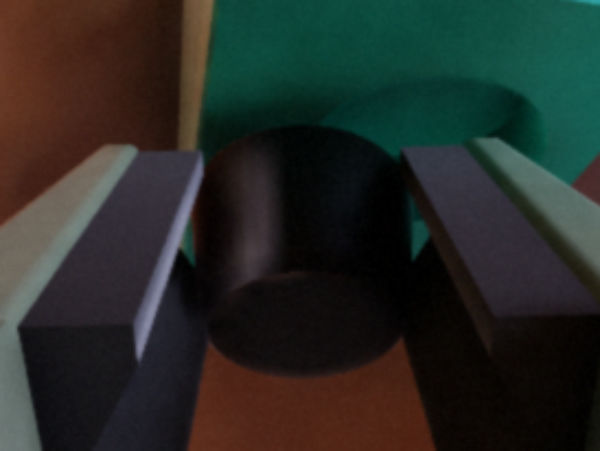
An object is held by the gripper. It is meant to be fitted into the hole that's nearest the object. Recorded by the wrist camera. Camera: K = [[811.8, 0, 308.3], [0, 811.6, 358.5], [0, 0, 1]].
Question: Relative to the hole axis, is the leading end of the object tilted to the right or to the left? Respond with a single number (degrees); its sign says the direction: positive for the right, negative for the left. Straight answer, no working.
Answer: -1.7

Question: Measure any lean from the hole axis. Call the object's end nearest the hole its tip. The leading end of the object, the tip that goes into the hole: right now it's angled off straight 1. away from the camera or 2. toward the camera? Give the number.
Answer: 1

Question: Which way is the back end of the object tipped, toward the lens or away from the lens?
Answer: Toward the lens

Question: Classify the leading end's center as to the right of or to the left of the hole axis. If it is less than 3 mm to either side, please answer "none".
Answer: left

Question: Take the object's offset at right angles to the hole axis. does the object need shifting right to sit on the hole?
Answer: yes

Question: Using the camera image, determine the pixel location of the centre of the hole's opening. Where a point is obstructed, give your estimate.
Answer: (424, 158)

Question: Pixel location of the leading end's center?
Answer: (301, 206)

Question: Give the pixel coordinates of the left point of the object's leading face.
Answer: (193, 215)

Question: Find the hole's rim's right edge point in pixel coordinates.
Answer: (546, 150)

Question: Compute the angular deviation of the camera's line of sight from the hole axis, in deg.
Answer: 55.0°

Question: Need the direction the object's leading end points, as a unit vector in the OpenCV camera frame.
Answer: [-0.03, -0.85, 0.52]

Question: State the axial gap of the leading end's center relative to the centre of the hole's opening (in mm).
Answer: 7.1 mm

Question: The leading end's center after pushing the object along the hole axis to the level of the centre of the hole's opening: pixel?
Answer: (301, 160)

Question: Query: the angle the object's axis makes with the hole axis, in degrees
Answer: 9.7°
